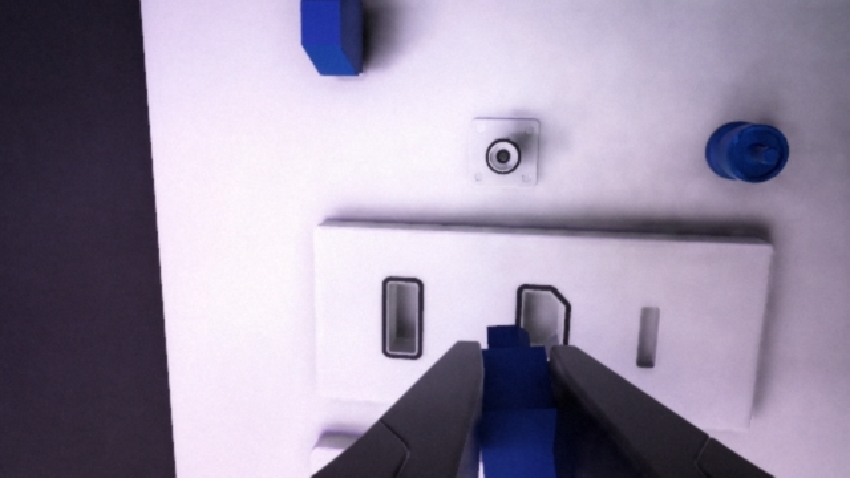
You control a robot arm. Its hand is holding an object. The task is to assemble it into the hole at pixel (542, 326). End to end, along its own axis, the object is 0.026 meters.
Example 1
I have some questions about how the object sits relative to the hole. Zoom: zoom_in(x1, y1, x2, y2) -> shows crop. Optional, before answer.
zoom_in(350, 108, 720, 478)
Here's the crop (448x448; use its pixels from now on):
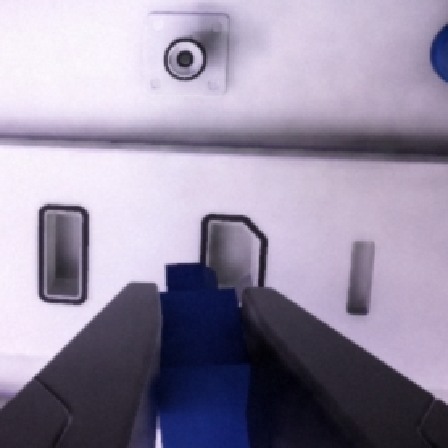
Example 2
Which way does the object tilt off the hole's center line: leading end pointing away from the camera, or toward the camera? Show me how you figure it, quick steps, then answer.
Leading end at (192, 304)
20 mm back along its center line: (201, 392)
If it were straight, that would be at (192, 360)
The difference has a component of 34.5 px away from the camera
At about 6.61 px/mm, that's 34.5 / 6.61 = 5.2 mm
Its tail end leans asin(5.2 / 20) = 15° that way, so its leading end points toward the camera
Answer: Toward
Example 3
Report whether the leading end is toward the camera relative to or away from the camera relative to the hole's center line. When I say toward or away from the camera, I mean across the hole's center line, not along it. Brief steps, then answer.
Leading end at (192, 304), hole at (232, 265)
Gap along the axis ≈ 38.1 mm
Pushed straight in, it lands at (193, 235)
Its miss has a component of 31.9 px toward the camera
Scale that way ≈ 4.41 px/mm
Offset = 31.9 / 4.41 = 7.2 mm
Answer: Toward
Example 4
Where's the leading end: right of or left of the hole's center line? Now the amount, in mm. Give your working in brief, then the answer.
Leading end at (192, 304), hole at (232, 265)
Gap along the axis ≈ 38.1 mm
Pushed straight in, it lands at (193, 235)
Its miss has a component of 37.1 px left
Scale that way ≈ 4.68 px/mm
Offset = 37.1 / 4.68 = 7.9 mm
Answer: Left, 7.9 mm
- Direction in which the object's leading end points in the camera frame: [0.06, -0.44, 0.89]
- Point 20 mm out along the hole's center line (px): (238, 300)
